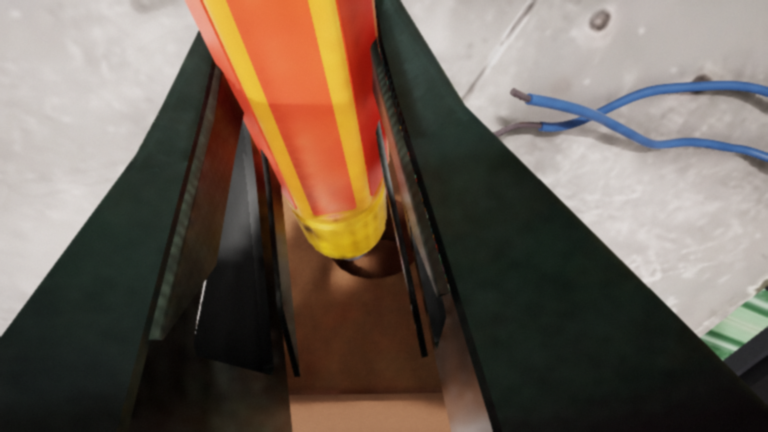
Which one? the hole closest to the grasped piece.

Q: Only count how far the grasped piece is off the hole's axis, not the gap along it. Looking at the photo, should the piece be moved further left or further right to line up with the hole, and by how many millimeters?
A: Further right, 6 mm

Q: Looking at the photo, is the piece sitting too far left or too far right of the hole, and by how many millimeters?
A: Too far left, 6 mm

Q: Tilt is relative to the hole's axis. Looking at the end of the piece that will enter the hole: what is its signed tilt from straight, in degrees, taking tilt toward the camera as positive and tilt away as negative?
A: -10°

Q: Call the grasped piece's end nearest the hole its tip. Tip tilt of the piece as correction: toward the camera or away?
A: As correction, the tip should be tilted 10° toward the camera.

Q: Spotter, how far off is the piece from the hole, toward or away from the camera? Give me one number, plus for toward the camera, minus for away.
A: +2 mm

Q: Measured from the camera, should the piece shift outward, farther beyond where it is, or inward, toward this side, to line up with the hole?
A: Outward

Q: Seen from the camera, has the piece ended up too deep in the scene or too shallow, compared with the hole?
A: Too shallow

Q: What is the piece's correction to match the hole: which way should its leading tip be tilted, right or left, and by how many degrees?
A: Left, 3 degrees

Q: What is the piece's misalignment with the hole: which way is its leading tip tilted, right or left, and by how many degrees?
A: Right, 3 degrees
